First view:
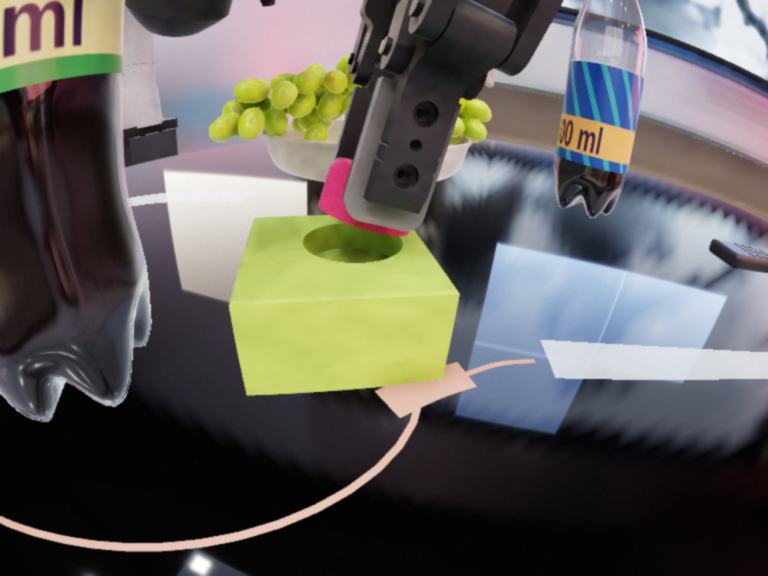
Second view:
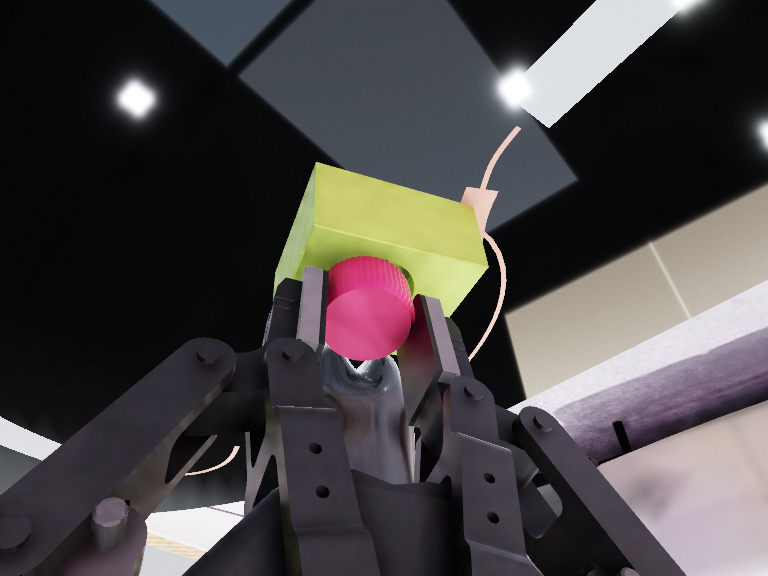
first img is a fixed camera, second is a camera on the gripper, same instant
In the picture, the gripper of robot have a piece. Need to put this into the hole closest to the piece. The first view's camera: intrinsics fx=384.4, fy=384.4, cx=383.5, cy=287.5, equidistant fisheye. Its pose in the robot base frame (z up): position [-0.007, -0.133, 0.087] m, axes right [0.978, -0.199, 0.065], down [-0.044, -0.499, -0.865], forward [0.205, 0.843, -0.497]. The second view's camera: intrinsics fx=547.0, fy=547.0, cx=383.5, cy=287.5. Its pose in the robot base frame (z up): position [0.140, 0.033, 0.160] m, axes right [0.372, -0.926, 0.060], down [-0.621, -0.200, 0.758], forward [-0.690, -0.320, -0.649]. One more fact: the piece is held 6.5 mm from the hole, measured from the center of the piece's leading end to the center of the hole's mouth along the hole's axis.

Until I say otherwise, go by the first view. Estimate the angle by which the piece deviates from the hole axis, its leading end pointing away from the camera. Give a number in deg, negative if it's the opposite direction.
-7

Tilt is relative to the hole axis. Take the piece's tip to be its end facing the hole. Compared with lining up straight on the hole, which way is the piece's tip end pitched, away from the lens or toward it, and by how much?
Toward the lens, 7°

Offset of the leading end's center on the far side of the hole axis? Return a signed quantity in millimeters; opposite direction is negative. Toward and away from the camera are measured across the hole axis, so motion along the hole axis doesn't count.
3.8

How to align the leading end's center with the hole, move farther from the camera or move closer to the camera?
closer

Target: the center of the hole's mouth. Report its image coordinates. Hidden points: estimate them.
[352, 240]

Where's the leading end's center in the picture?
[363, 217]

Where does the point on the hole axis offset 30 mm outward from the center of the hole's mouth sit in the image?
[356, 146]

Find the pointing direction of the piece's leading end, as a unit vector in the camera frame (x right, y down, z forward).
[-0.32, 0.88, 0.35]

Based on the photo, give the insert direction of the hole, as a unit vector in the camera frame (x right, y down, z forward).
[-0.06, 0.87, 0.50]

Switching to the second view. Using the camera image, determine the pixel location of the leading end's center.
[363, 296]

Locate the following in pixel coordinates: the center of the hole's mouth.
[367, 290]

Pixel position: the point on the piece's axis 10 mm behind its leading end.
[365, 314]

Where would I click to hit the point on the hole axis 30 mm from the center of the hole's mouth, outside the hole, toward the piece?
[371, 365]

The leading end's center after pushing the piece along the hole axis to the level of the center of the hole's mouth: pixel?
[362, 281]

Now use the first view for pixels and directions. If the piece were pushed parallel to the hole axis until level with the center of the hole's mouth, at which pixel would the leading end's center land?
[363, 236]
